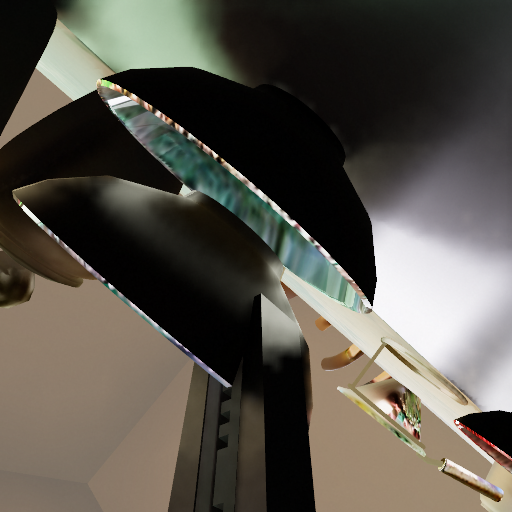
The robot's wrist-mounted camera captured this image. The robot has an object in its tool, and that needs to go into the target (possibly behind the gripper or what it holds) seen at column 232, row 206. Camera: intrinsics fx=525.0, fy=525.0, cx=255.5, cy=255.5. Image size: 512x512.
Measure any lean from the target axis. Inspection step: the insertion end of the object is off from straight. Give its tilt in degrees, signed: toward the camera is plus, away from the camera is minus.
-5°

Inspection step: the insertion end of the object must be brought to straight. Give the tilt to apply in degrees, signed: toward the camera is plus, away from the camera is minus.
5°

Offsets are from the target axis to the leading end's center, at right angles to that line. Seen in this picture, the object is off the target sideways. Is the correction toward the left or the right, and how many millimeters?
Toward the left, 5 mm

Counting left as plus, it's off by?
-5 mm
